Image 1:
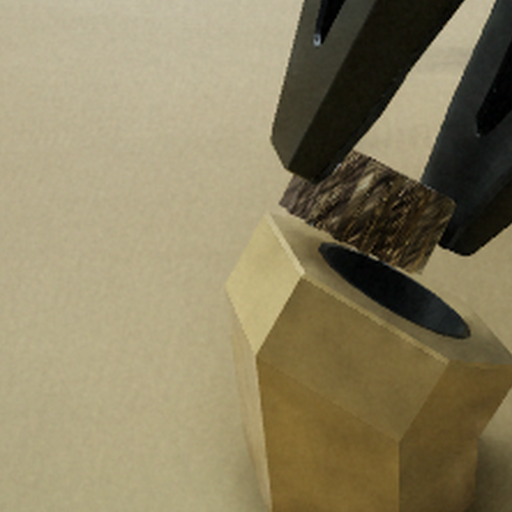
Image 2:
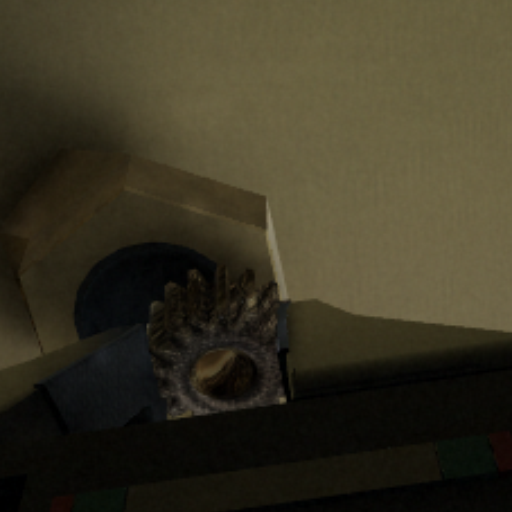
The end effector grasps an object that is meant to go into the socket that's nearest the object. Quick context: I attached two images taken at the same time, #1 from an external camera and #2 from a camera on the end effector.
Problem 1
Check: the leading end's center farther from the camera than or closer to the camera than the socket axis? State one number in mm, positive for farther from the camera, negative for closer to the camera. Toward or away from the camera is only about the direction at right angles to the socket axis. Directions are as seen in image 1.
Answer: -3

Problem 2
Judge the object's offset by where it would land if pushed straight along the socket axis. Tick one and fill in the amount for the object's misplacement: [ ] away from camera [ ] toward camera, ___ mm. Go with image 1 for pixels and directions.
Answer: Toward camera, 3 mm

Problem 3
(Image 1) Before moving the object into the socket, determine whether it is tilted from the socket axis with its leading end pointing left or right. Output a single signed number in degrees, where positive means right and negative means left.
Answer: 4

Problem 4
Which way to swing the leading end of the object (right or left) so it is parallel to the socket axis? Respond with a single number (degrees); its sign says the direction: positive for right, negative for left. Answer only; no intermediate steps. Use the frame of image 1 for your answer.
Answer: -4

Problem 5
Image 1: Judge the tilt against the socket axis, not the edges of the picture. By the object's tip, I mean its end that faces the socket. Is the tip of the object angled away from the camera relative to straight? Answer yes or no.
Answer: no

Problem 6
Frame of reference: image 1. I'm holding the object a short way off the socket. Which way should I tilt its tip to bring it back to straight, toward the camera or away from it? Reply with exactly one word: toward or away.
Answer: away

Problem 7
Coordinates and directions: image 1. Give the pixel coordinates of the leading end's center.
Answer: (350, 239)

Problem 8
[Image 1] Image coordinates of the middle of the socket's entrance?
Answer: (395, 289)

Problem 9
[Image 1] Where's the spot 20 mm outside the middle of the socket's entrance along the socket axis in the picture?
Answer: (471, 162)

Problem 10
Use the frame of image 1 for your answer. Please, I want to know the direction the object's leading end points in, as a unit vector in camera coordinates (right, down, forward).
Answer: [-0.45, 0.88, 0.13]

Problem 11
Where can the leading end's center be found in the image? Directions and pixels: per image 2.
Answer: (222, 326)

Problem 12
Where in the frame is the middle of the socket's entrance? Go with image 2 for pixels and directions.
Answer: (158, 317)

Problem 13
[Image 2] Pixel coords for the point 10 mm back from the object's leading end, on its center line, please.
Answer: (223, 370)

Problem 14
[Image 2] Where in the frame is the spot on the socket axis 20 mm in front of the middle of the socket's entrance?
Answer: (148, 390)

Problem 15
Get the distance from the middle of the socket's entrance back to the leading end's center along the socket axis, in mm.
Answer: 3 mm

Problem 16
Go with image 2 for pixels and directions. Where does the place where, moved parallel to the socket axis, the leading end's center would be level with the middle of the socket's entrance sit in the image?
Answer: (222, 314)

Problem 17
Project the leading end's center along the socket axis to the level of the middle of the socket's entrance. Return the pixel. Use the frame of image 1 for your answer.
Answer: (337, 260)

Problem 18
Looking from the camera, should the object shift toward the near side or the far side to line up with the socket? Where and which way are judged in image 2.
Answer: Far side

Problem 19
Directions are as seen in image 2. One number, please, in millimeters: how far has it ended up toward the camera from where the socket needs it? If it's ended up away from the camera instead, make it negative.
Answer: +1 mm
